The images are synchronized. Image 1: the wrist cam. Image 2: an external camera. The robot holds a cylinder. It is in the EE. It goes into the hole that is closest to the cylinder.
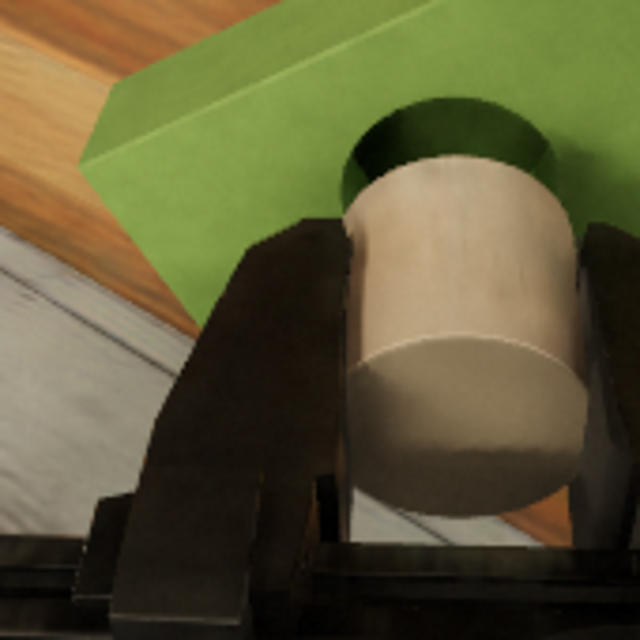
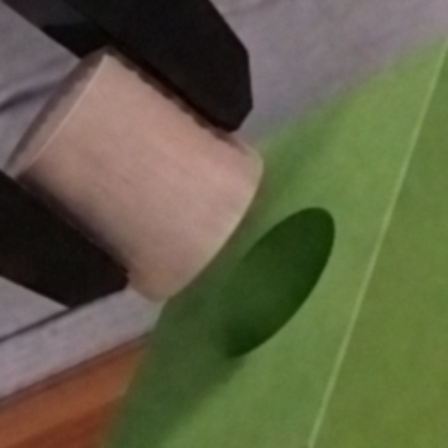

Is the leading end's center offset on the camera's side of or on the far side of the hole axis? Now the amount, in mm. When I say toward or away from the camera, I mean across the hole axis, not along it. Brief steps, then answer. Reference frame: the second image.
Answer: The second image: leading end at (204, 228), hole at (268, 281)
The first image: leading end at (454, 249), hole at (450, 194)
Let g be the gap along the axis, d the offset away from the second image's camera, and s the offset downward in the second image
s ≈ -0.3 mm
In the second image it looks 12.9 mm out along the axis: 0.91 g + 0.42 d = 12.9
In the first image it looks 6.6 mm out along the axis: 0.55 g + 0.81 d + 0.18 s = 6.6
Solving: g = 15.1 mm, d = -2.1 mm
=> 2.1 mm to the camera's side

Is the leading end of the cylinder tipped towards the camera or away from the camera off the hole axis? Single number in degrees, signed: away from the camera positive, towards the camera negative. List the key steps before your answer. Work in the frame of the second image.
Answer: Leading end at (204, 228)
20 mm back along its center line: (102, 150)
If it were straight, that would be at (104, 151)
The difference has a component of 2.4 px away from the camera
At about 1.65 px/mm, that's 2.4 / 1.65 = 1.5 mm
Its tail end leans asin(1.5 / 20) = 4° that way, so its leading end points towards the camera
=> -4
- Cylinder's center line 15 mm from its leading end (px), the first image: (456, 336)
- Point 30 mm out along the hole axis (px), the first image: (456, 343)
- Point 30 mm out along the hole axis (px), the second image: (126, 171)
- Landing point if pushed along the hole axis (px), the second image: (274, 283)
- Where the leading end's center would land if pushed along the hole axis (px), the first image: (451, 180)

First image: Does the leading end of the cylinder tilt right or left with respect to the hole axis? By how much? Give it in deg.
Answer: 1° right

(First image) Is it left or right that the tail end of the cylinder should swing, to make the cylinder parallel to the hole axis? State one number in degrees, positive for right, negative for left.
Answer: 1

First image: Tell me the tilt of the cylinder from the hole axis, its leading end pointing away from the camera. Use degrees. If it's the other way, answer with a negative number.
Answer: -4

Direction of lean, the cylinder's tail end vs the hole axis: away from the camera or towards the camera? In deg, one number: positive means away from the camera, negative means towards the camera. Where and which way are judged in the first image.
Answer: 4

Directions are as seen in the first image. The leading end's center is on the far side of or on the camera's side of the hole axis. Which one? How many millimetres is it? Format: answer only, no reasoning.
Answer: 2.2 mm to the camera's side

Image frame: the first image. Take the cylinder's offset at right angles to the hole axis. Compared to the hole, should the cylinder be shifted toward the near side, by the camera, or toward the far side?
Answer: Toward the far side, 2.2 mm.
